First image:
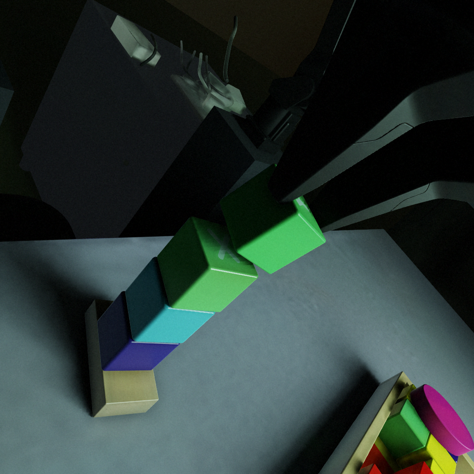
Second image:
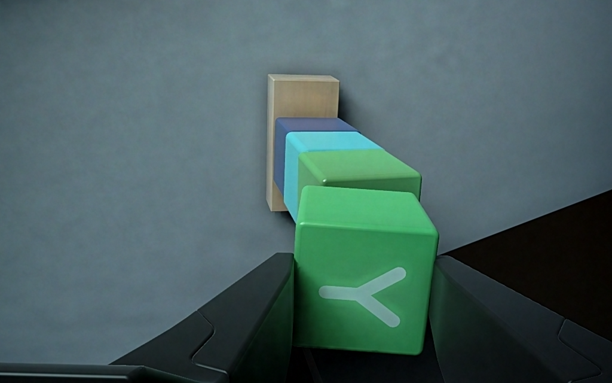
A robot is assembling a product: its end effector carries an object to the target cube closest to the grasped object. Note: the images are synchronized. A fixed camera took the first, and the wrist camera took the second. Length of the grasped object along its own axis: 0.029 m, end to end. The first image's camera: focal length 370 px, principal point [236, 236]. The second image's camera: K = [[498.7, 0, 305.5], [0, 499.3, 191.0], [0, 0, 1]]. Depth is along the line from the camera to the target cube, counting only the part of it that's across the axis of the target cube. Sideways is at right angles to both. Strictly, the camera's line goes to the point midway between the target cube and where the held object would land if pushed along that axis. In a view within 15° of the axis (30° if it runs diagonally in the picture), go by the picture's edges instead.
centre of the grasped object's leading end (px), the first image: [244, 238]
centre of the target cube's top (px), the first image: [225, 246]
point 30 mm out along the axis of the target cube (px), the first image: [270, 199]
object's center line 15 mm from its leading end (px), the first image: [272, 220]
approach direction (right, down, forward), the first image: [-0.61, 0.63, 0.47]
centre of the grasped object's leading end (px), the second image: [354, 240]
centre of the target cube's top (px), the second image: [370, 226]
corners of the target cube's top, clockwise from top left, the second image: [321, 178], [424, 172], [415, 268], [318, 278]
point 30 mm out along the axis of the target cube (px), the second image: [418, 277]
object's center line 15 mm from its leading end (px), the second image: [357, 264]
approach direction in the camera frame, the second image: [-0.23, -0.32, 0.92]
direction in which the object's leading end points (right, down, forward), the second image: [0.04, -0.27, 0.96]
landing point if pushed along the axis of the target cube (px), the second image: [347, 231]
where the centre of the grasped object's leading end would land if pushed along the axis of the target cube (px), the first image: [236, 246]
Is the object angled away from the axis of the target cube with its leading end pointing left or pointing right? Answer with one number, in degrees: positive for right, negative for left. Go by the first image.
-13
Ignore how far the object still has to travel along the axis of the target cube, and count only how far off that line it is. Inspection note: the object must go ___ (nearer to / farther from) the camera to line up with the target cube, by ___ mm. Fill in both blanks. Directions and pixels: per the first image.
Nearer to, 6.0 mm
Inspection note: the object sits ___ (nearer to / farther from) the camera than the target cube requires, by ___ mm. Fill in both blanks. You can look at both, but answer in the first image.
Farther from, 6.0 mm
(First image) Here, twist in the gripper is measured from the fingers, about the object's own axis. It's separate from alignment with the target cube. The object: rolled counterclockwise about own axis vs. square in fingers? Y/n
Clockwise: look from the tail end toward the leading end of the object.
no
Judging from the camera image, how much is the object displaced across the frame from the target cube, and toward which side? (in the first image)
3.5 mm toward the right
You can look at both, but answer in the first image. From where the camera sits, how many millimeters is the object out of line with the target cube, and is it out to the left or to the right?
3.5 mm, to the right
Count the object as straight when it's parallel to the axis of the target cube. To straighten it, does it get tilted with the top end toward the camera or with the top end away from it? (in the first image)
Top toward
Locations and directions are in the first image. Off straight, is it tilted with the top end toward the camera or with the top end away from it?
Top away
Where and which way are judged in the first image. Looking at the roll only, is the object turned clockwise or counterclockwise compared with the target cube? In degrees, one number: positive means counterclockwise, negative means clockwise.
-3
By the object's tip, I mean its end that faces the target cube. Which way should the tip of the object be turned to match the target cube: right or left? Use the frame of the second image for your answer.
Left
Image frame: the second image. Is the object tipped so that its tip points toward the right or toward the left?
Its tip points toward the right.
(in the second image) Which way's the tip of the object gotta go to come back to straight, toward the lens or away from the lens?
Toward
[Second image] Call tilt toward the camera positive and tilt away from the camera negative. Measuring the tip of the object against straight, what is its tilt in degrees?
-13°
